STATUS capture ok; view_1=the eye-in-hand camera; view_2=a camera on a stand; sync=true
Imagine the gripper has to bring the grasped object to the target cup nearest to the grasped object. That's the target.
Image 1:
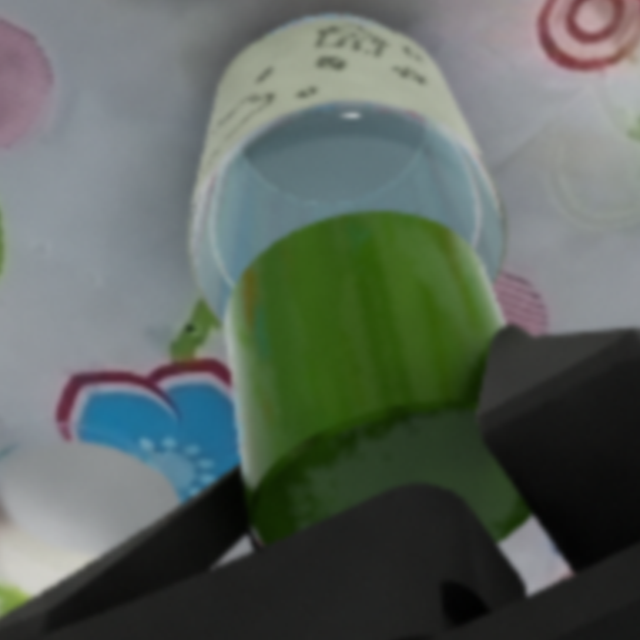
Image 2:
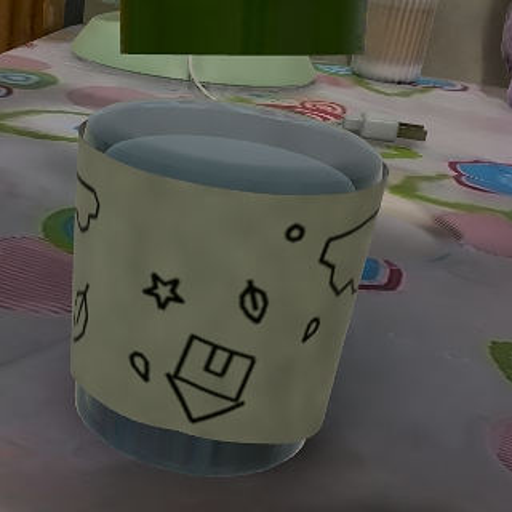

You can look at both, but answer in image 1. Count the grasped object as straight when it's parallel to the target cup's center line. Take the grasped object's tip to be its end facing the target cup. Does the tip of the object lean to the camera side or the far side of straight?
It leans to the camera side, by 10°.
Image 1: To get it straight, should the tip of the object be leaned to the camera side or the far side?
Lean it 10° to the far side.
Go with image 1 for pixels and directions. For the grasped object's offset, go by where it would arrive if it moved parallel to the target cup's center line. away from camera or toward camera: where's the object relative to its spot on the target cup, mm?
away from camera, 3.7 mm
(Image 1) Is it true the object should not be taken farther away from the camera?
Yes
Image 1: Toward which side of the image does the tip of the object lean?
Left
